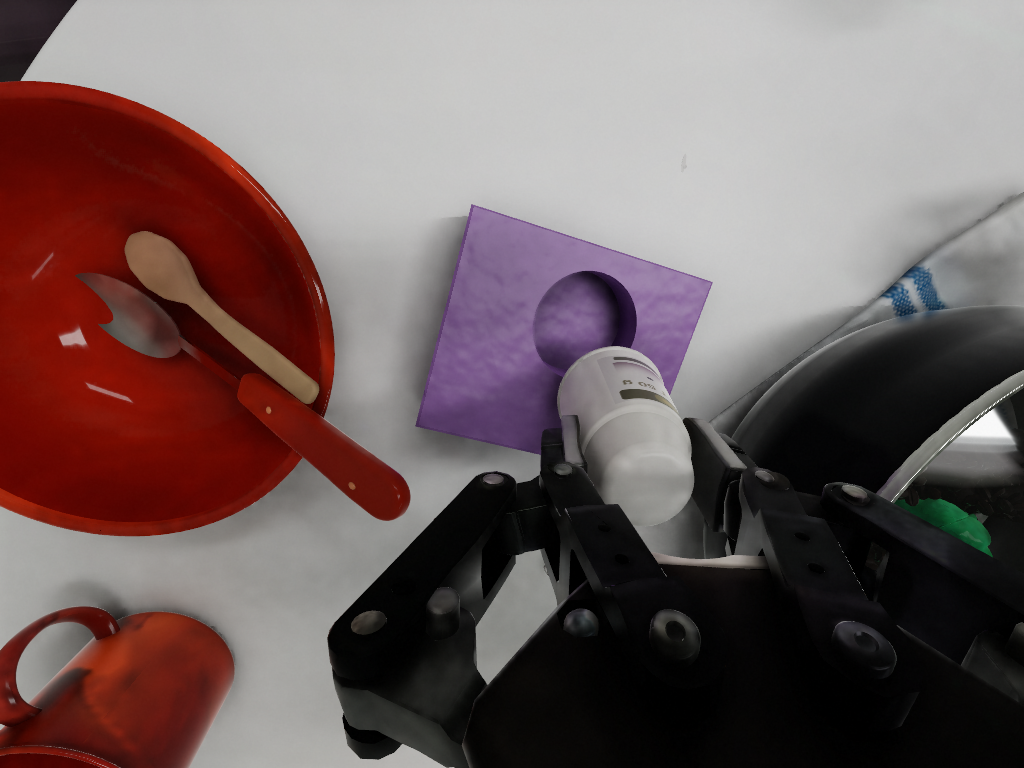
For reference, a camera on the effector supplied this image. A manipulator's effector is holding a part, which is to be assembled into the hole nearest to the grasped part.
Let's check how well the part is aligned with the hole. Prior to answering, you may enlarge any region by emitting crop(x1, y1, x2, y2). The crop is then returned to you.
crop(390, 130, 790, 530)
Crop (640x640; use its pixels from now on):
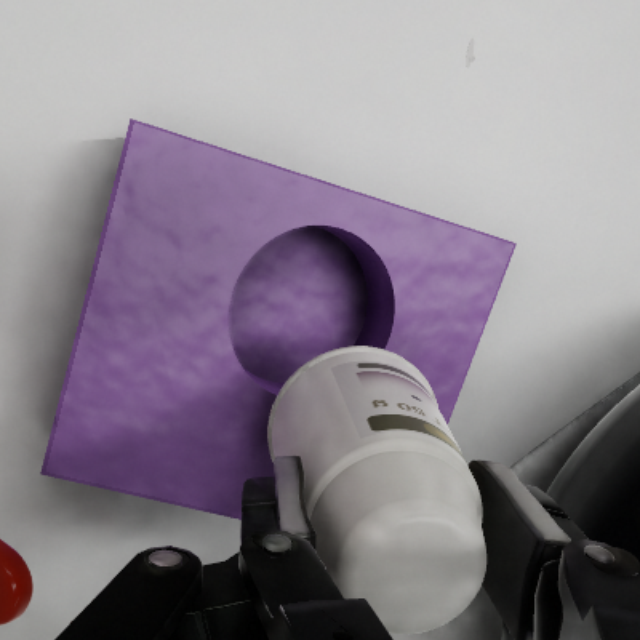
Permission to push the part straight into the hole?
Not yet. Swing the part's tail end 10 degrees right and 5 degrees up in the image, pivoting on its leading end. Move the part 8.4 mm left and 28.9 mm up in the image. Then push it straight in.
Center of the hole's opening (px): (312, 315)
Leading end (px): (351, 428)
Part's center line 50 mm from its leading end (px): (387, 519)
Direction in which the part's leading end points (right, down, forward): [0.06, -0.35, 0.94]
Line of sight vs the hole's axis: 18 degrees
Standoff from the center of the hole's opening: 13.2 mm
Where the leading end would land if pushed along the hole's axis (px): (336, 415)
